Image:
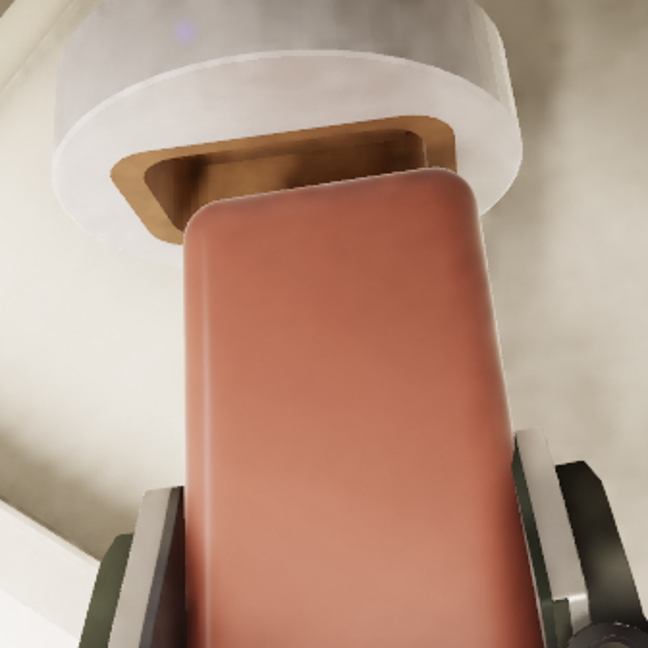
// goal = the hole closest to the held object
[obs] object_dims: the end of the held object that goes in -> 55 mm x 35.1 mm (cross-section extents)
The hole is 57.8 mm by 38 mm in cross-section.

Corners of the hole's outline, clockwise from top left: [131, 163], [422, 123], [432, 207], [183, 240]
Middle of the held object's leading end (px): [335, 209]
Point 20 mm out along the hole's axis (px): [299, 273]
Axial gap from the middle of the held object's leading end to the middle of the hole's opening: 12.7 mm
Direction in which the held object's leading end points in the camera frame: [-0.09, -0.89, 0.45]
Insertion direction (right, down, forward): [-0.10, -0.88, 0.46]
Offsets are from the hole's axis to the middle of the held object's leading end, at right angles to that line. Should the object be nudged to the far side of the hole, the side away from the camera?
Yes
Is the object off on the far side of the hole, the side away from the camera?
No
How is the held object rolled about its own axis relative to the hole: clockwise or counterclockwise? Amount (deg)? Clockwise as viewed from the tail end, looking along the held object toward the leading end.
Counterclockwise, 3°
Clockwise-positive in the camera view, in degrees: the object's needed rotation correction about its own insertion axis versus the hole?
3°
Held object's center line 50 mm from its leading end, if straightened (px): [359, 468]
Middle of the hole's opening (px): [293, 186]
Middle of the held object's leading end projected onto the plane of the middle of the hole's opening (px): [330, 152]
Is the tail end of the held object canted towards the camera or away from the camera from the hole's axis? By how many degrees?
Away, 1°
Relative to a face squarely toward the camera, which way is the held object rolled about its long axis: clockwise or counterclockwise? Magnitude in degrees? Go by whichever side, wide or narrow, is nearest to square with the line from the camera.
Counterclockwise, 9°
